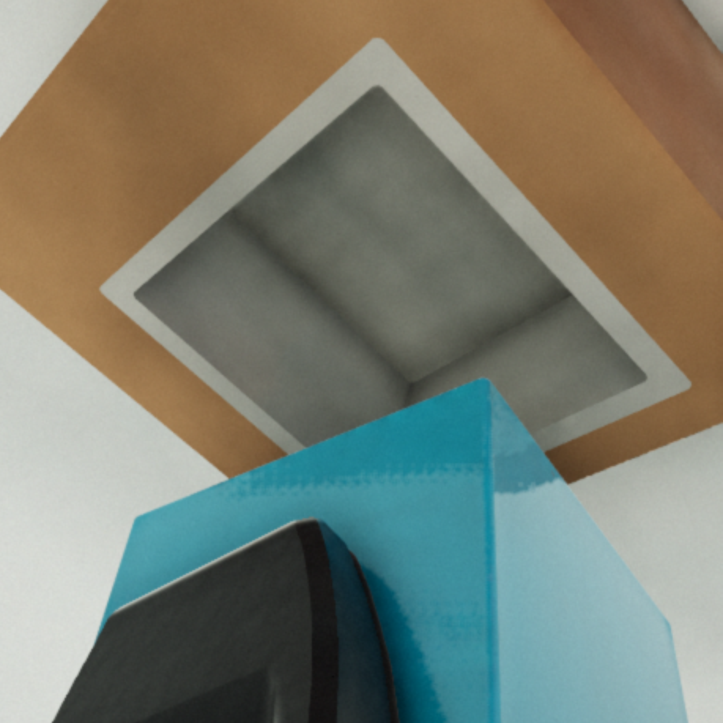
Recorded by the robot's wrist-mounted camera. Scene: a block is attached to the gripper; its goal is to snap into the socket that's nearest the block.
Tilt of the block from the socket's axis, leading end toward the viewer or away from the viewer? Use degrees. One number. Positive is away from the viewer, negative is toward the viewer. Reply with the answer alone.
1.9

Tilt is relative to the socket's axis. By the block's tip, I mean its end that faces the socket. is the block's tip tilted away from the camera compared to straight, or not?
yes

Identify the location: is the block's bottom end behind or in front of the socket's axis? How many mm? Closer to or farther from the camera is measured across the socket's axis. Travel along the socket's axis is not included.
11.2 mm behind

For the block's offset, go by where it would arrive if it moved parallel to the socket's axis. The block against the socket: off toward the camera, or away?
away

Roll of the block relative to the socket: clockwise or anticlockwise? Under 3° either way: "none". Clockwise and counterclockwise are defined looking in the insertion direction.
clockwise

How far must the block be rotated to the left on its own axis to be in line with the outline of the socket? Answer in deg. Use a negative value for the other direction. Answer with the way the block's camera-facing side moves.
11.8

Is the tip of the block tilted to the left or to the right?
The tip is tilted to the left.

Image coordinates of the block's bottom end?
(405, 568)

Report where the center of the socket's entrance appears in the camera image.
(374, 334)

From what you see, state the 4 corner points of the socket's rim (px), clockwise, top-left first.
(130, 294), (377, 81), (650, 379), (372, 505)

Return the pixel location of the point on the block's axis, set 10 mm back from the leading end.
(400, 657)

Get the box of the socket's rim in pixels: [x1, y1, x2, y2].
[130, 81, 650, 505]

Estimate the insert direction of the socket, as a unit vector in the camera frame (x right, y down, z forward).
[0.28, -0.66, 0.70]

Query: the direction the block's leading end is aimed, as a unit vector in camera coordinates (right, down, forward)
[0.11, -0.68, 0.73]

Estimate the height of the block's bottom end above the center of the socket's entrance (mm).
19.7

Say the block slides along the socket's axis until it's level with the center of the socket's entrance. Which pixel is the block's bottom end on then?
(442, 432)
